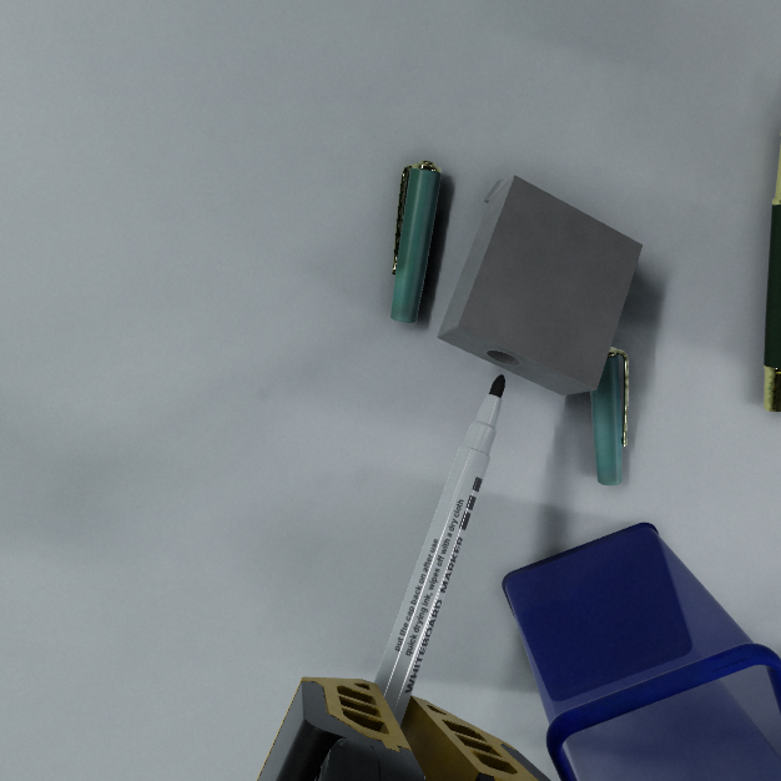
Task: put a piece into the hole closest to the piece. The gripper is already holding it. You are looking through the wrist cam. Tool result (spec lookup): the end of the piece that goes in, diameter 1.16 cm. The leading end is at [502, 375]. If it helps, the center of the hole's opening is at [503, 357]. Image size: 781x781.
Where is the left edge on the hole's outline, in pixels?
[486, 352]
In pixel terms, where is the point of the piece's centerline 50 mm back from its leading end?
[454, 510]
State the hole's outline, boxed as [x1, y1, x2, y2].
[486, 350, 519, 365]
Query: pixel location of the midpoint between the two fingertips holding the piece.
[383, 706]
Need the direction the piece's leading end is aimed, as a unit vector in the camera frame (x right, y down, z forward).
[0.35, -0.91, 0.23]
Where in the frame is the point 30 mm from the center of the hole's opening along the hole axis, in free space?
[475, 436]
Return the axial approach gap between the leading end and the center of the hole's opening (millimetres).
6.1 mm
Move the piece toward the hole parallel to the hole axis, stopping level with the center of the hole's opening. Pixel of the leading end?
[507, 359]
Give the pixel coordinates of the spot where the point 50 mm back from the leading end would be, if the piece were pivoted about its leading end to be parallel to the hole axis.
[454, 510]
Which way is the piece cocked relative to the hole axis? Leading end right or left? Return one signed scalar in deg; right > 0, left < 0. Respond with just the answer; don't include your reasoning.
-0.2
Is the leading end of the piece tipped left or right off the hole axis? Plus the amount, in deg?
Left, 0.2 degrees
